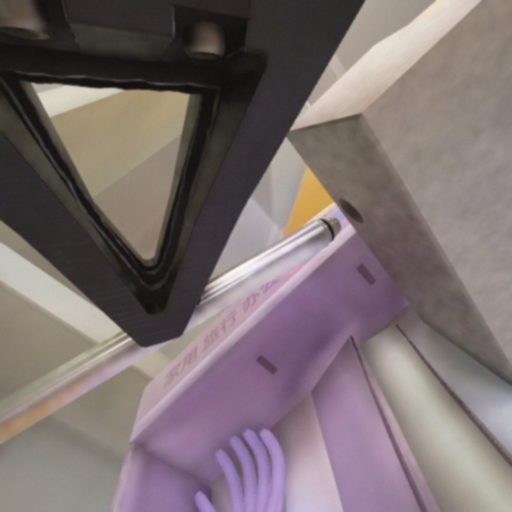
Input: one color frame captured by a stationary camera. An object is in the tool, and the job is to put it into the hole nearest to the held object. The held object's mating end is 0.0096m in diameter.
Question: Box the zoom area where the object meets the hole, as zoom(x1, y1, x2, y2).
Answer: zoom(250, 150, 400, 300)
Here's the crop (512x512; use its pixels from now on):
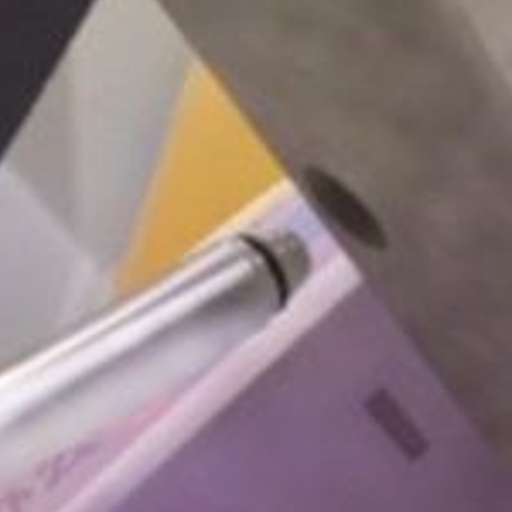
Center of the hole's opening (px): (344, 208)
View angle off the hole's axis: 75 degrees
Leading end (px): (298, 249)
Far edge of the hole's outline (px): (333, 218)
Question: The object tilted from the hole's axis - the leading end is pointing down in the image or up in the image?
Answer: Down
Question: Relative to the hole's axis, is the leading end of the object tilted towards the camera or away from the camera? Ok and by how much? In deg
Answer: Away, 18 degrees
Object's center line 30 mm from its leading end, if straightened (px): (72, 455)
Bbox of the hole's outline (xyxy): [303, 166, 387, 250]
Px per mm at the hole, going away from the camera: 2.9
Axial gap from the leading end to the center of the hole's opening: 5.3 mm
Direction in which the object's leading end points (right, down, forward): [0.85, -0.49, 0.21]
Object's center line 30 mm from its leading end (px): (39, 403)
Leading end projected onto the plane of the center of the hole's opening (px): (339, 212)
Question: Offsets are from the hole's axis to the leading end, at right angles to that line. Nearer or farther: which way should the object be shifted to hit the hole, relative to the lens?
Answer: Nearer
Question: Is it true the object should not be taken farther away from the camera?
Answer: Yes
